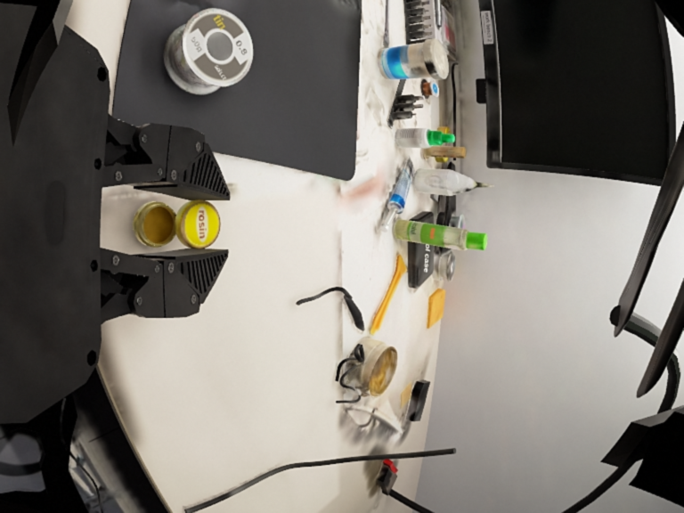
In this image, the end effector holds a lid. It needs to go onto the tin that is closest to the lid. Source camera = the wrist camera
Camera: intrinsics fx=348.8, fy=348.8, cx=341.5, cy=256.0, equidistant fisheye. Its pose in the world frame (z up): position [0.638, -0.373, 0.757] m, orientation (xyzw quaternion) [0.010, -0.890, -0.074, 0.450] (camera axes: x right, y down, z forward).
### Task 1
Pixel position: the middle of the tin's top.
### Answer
(160, 225)

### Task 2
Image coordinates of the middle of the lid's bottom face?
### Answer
(195, 224)

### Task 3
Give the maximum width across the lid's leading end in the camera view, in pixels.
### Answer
48 px

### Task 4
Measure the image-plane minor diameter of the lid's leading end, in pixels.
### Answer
40 px

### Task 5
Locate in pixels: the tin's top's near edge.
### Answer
(141, 222)

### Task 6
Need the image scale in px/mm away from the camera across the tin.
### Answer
1.4

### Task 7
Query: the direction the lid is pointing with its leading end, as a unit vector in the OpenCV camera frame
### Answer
[-0.83, -0.07, 0.56]

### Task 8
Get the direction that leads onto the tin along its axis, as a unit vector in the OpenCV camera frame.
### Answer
[-0.80, -0.14, 0.58]

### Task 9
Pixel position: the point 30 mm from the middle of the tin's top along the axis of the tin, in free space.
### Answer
(180, 228)

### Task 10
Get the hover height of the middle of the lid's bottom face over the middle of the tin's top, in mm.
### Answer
19 mm

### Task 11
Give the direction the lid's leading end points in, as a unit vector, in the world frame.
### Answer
[0.04, 0.07, -1.00]

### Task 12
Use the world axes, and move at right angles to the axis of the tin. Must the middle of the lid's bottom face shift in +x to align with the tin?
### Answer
yes

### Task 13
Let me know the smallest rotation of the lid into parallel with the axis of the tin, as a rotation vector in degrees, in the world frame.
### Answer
[-4, 2, 0]

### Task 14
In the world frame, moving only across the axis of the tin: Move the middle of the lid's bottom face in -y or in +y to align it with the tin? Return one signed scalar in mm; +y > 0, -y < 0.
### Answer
2

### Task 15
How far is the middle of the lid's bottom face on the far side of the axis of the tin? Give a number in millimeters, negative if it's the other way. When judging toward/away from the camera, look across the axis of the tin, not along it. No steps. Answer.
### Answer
15

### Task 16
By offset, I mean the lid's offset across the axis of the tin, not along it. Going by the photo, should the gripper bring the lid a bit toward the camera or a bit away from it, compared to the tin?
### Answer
A bit toward the camera, 15 mm.
